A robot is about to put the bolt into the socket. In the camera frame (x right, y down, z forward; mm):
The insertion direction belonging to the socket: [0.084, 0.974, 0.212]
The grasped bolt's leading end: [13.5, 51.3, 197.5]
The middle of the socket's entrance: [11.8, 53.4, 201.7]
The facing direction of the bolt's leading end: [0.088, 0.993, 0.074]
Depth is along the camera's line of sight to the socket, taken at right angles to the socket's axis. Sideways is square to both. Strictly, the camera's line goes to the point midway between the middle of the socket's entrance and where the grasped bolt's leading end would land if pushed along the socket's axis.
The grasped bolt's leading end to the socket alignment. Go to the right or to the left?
Left
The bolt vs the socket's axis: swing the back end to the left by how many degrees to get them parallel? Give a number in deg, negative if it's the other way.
-1
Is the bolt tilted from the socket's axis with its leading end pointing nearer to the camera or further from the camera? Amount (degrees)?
8 degrees nearer
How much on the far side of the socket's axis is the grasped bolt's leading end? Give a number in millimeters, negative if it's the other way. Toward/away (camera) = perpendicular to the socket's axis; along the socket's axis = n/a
-3.6
